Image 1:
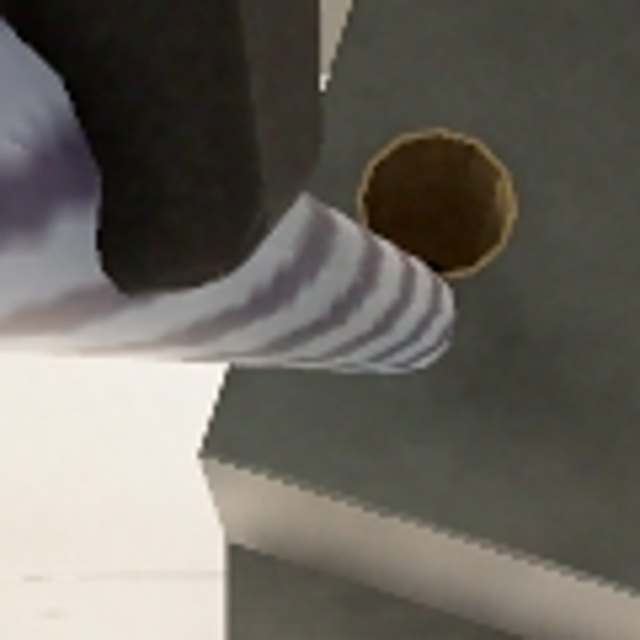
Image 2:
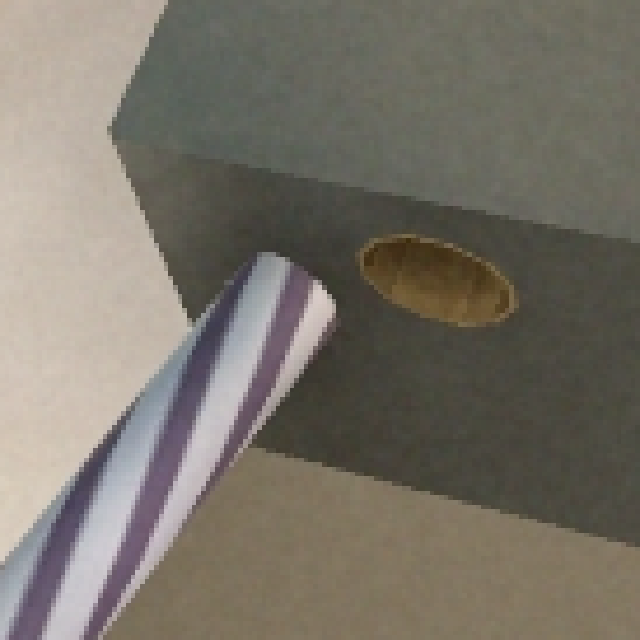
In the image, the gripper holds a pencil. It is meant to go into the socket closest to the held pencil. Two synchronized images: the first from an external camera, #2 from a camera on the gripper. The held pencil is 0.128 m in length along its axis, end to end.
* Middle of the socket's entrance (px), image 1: [436, 204]
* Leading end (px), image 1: [399, 316]
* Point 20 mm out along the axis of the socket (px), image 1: [461, 98]
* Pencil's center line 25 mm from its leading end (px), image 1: [340, 298]
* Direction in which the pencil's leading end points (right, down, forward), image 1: [0.18, -0.03, 0.98]
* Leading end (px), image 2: [294, 289]
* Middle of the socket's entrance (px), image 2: [436, 281]
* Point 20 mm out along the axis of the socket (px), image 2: [341, 563]
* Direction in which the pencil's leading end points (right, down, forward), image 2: [0.58, -0.68, 0.45]
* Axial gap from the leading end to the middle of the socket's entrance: 3 mm
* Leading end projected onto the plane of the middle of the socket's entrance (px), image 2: [307, 254]
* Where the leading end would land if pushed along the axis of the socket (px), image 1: [397, 326]
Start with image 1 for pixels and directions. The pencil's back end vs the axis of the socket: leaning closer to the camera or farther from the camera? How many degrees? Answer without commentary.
13.8° closer
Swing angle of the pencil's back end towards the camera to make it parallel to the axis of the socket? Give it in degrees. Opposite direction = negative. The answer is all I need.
-13.8
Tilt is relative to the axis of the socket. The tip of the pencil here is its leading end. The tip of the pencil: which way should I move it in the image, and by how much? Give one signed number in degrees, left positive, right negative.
7.2°
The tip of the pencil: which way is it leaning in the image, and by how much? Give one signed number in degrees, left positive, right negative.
-7.2°
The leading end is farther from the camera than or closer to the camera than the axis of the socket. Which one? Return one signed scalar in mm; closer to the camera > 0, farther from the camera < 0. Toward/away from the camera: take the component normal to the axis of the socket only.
9
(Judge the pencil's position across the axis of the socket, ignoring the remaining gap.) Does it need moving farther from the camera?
Yes.
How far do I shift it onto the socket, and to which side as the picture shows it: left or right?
1 mm to the right
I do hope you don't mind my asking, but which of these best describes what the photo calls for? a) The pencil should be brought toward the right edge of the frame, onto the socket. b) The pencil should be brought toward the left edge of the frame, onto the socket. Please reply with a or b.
a
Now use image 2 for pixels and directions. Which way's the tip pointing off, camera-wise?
Away from the camera.
